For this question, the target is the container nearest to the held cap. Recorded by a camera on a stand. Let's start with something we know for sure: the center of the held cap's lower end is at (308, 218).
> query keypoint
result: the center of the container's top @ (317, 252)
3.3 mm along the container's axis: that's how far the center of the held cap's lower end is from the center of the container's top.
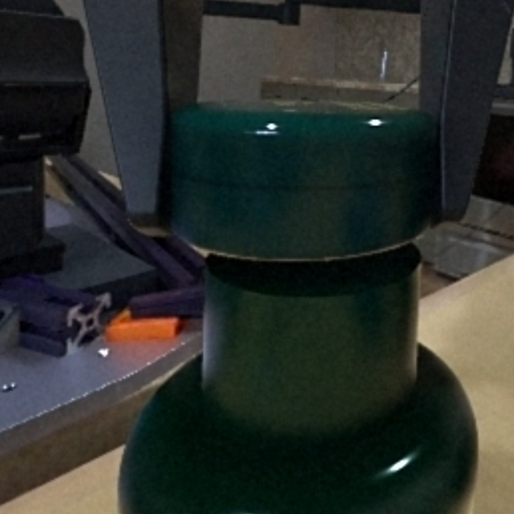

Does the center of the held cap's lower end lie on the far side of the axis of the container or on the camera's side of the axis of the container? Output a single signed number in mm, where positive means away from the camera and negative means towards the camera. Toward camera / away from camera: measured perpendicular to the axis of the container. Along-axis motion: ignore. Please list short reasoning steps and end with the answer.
Leading end at (308, 218), container at (317, 252)
Gap along the axis ≈ 3.3 mm
Pushed straight on, it lands at (307, 238)
Its miss has a component of 13.5 px away from the camera
Scale that way ≈ 2.17 px/mm
Offset = 13.5 / 2.17 = 6.2 mm
Final answer: 6.2
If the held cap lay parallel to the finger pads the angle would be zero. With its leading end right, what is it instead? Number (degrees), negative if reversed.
0
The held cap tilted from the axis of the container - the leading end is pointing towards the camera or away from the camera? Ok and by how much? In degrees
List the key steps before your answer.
If it were straight, the held cap would be seen about 74° from end-on
It's seen about 75° from end-on
Its rear end leans 75 - 74 = 1° away from the camera, so its leading end points towards the camera
Final answer: Towards, 1°
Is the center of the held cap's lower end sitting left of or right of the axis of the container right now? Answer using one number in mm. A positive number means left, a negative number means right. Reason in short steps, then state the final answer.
Leading end at (308, 218), container at (317, 252)
Gap along the axis ≈ 3.3 mm
Pushed straight on, it lands at (307, 238)
Its miss has a component of 10.9 px left
Scale that way ≈ 6.6 px/mm
Offset = 10.9 / 6.6 = 1.7 mm
Final answer: 1.7
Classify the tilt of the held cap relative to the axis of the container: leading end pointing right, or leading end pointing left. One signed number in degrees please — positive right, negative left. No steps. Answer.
1
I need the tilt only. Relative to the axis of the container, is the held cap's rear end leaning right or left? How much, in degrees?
Left, 1°
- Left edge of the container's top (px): (206, 254)
